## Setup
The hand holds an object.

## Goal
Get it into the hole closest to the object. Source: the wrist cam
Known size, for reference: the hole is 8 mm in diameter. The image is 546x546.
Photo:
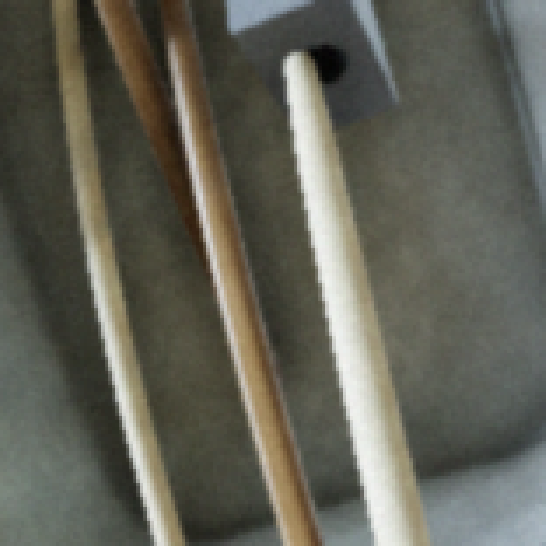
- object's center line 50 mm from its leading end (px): (360, 354)
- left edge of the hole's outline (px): (292, 72)
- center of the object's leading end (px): (298, 59)
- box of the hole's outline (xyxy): [292, 45, 349, 85]

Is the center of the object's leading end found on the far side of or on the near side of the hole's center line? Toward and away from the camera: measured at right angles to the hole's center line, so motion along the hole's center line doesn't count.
near side

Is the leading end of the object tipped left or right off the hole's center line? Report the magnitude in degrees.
0 degrees
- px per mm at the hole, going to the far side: 4.8

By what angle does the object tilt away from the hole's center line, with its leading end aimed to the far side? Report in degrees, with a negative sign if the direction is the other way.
0
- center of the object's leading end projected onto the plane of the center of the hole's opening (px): (297, 55)
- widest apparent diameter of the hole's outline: 58 px
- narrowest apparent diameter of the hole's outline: 38 px
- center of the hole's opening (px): (321, 66)
